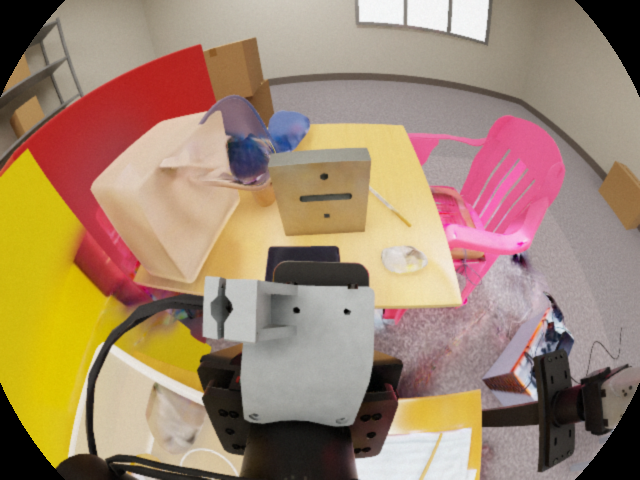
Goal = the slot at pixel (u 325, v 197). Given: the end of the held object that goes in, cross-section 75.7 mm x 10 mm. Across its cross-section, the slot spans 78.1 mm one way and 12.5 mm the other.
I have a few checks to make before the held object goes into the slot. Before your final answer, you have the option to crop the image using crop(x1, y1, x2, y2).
crop(230, 140, 370, 280)
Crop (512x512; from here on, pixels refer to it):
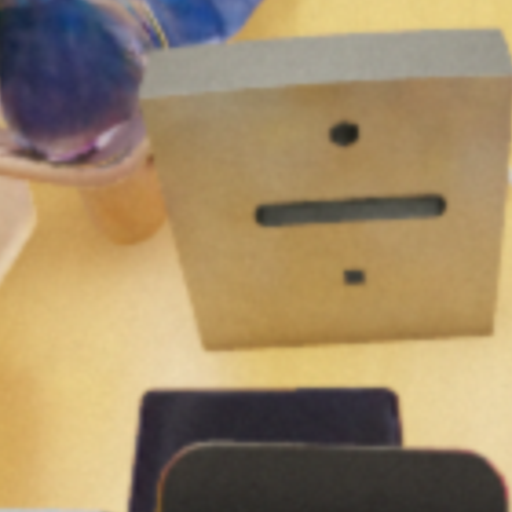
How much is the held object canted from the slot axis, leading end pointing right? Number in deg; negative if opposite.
-1
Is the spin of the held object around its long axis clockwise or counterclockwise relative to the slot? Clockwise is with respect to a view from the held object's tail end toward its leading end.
clockwise
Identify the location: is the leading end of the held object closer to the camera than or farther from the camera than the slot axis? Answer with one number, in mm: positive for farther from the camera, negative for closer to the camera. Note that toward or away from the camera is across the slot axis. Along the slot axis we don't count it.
-29.3
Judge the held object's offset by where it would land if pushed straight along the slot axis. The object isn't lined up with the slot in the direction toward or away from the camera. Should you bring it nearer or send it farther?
Farther
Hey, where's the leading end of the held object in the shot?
(269, 393)
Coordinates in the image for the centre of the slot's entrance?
(349, 210)
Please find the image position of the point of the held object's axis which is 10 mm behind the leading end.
(269, 420)
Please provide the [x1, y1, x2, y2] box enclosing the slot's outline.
[254, 194, 445, 227]
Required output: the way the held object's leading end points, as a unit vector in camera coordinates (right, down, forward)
[-0.03, -0.77, 0.63]
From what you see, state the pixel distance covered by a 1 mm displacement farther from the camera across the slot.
1.9
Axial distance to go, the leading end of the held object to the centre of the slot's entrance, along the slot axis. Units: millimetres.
115.7 mm
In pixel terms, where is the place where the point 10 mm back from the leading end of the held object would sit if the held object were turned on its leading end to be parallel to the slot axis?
(268, 420)
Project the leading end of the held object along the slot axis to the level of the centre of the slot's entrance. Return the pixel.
(280, 153)
